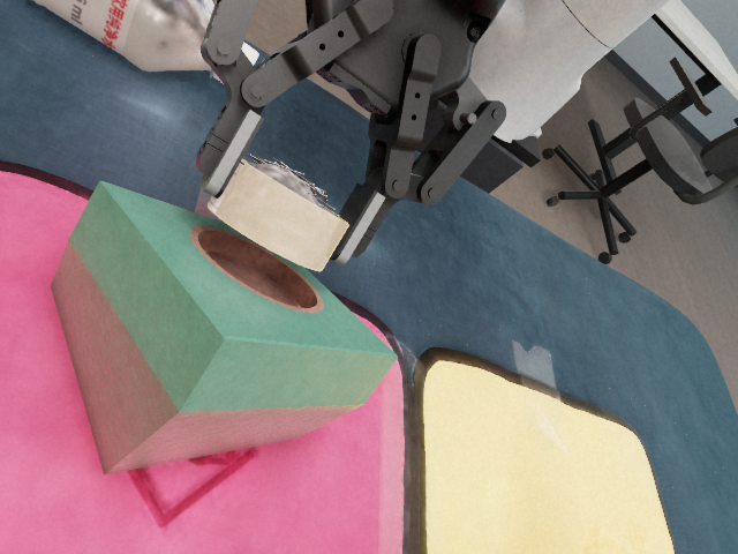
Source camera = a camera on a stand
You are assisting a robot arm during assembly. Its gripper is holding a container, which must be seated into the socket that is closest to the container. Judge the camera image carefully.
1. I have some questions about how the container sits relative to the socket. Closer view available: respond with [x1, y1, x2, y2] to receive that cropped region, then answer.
[180, 120, 410, 350]
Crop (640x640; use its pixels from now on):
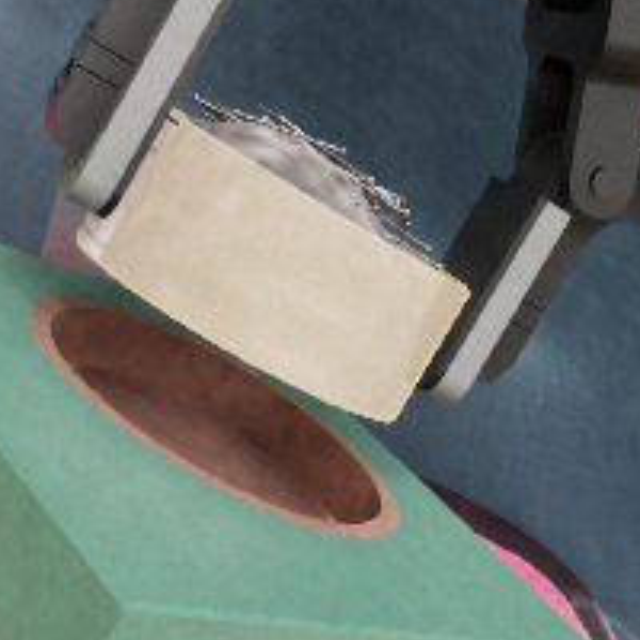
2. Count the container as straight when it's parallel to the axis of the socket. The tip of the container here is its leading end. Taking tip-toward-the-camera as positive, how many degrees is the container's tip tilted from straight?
6 degrees
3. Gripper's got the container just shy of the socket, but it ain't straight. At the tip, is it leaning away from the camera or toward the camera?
Toward
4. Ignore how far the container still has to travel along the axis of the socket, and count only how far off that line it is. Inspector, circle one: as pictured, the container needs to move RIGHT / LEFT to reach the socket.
Right
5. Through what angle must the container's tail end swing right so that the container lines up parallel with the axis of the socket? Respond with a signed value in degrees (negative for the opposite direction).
1
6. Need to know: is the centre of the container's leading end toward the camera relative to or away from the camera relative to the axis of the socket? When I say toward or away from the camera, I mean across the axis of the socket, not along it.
Away
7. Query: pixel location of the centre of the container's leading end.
(239, 329)
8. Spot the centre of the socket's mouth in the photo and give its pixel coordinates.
(222, 412)
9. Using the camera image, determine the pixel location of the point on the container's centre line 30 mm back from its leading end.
(332, 168)
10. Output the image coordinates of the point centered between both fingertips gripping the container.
(268, 282)
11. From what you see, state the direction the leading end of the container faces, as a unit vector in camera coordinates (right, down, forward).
[-0.52, 0.85, 0.09]
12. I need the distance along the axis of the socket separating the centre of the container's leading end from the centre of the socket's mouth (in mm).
12 mm
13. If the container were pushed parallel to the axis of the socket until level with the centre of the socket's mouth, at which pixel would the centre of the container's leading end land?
(201, 390)
